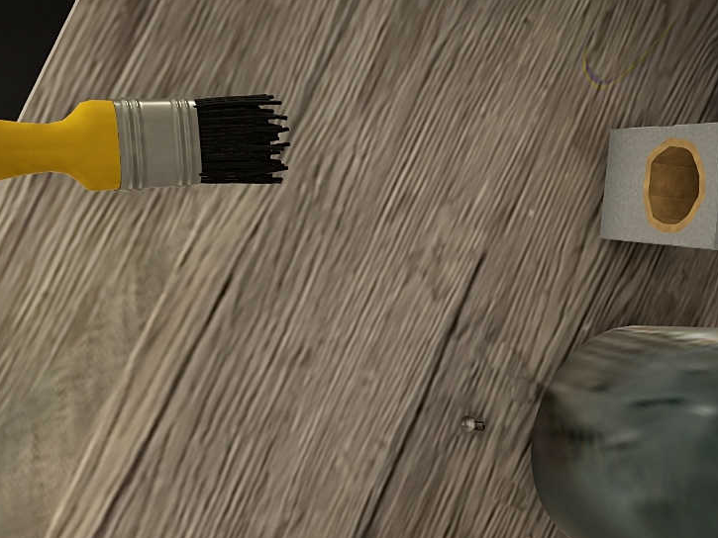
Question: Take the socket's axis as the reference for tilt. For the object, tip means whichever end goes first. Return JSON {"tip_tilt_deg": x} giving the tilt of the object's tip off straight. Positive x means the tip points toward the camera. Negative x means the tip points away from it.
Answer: {"tip_tilt_deg": -13}

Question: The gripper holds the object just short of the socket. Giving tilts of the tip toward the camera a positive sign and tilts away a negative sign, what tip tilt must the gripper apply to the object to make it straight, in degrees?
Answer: +13°

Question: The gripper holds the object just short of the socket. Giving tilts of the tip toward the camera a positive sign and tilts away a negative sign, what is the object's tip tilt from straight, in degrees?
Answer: -13°

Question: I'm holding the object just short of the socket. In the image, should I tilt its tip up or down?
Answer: Down
